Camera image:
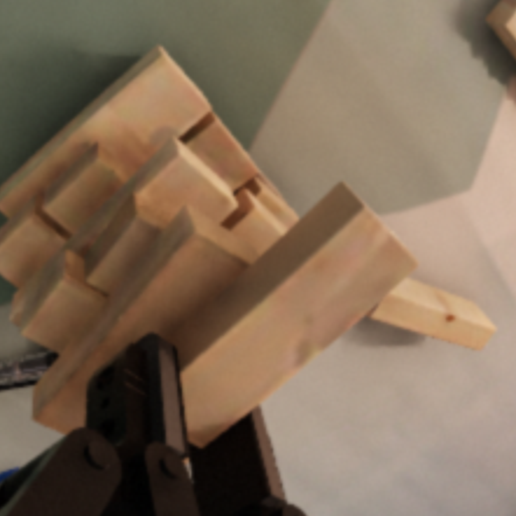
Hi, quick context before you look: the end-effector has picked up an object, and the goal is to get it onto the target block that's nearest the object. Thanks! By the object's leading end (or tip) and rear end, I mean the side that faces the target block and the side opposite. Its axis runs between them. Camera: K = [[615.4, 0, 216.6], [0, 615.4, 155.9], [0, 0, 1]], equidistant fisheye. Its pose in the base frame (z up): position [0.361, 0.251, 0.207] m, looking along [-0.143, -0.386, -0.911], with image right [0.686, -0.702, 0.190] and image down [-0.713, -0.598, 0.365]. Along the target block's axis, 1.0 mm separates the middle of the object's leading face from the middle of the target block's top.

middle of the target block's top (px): [224, 394]
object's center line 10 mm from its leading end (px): [271, 332]
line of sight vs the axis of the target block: 45°
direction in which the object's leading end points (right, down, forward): [-0.19, -0.37, 0.91]
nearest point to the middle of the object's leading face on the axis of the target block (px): [224, 397]
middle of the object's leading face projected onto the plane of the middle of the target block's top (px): [260, 306]
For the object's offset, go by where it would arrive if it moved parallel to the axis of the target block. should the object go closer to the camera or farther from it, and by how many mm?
farther from the camera, 26.4 mm
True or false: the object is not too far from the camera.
True
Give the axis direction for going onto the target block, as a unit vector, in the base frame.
[0.00, 0.00, -1.00]
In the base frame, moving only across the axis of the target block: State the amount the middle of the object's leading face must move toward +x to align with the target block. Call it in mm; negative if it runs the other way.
-28.0
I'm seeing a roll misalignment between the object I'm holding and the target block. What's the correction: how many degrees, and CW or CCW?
2° CCW
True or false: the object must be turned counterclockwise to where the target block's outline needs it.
True
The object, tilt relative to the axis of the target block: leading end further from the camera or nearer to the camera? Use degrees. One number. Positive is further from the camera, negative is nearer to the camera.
0
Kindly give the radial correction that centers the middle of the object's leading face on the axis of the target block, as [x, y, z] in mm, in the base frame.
[-28.0, -14.4, 0.0]
